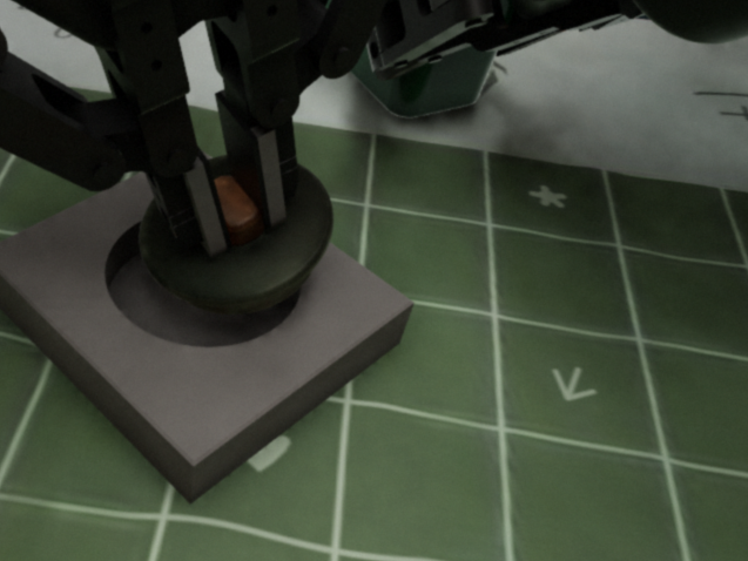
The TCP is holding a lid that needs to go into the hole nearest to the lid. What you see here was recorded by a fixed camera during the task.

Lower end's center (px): [241, 251]
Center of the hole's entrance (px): [203, 271]
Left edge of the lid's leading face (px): [165, 255]
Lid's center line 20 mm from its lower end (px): [230, 207]
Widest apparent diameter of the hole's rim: 197 px
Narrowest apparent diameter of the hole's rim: 138 px
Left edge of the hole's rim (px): [106, 262]
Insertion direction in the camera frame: [-0.05, 0.65, 0.76]
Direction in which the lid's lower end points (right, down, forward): [0.20, 0.55, 0.81]
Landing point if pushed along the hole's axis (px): [238, 268]

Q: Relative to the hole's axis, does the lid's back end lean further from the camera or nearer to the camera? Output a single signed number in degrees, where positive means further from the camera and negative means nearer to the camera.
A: -8

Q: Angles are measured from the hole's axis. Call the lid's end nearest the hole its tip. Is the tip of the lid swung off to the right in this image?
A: Yes.

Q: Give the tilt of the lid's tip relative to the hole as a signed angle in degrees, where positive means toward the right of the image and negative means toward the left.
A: +14°

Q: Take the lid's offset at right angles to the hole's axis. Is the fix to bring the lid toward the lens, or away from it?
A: Toward the lens, 3.0 mm.
